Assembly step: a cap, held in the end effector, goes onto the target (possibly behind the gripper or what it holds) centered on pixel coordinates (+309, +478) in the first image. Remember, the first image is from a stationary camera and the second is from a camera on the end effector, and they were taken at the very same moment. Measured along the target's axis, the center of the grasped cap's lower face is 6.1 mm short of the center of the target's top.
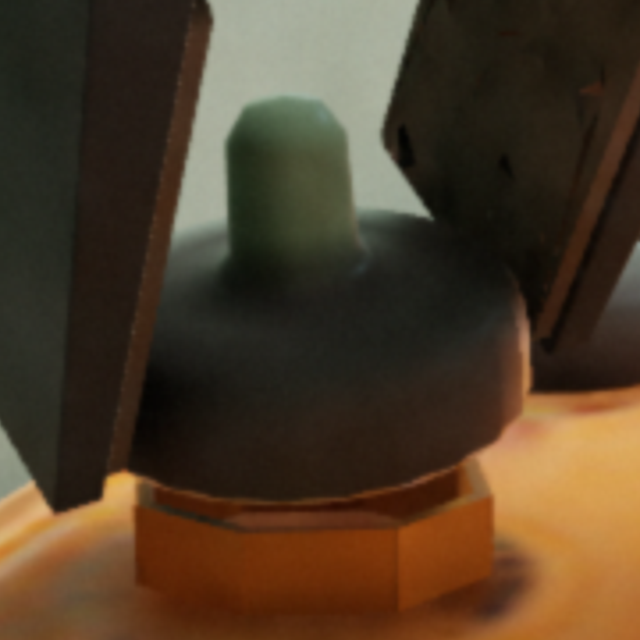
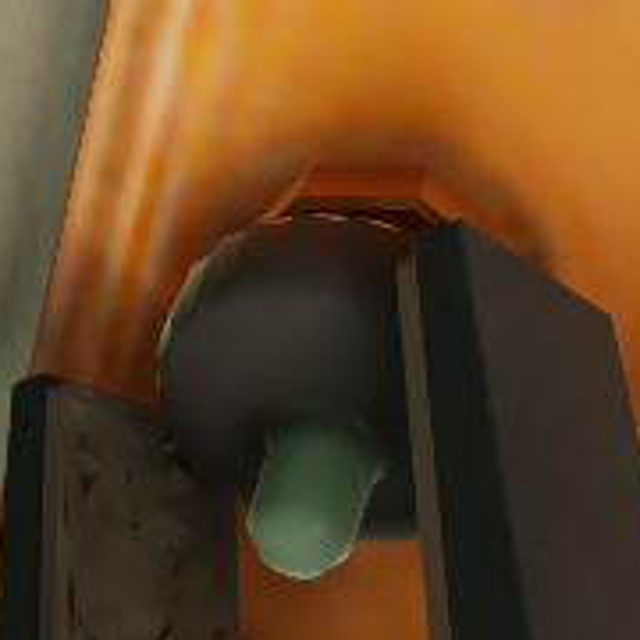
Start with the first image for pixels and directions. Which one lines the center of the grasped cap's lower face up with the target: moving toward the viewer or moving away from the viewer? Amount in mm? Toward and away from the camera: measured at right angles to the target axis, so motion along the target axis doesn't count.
Toward, 0.2 mm
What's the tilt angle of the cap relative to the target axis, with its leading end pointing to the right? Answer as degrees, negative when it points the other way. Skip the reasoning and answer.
+3
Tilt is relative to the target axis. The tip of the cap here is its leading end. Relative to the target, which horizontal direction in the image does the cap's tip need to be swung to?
Left
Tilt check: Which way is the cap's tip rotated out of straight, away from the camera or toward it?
The tip is rotated 11° away from the camera.
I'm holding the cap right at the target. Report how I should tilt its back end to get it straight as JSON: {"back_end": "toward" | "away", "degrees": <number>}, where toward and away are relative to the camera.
{"back_end": "away", "degrees": 11}
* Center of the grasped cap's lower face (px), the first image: [305, 405]
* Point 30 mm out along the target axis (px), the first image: [305, 97]
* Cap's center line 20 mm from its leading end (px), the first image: [287, 163]
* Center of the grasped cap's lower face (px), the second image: [355, 353]
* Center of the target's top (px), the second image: [368, 321]
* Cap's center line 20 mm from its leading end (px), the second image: [304, 515]
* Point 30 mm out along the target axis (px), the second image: [308, 518]
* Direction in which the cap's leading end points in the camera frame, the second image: [0.27, -0.67, 0.69]
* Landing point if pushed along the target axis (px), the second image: [365, 320]
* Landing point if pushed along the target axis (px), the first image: [306, 478]
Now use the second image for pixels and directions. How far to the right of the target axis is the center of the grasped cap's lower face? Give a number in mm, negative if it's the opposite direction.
-0.3
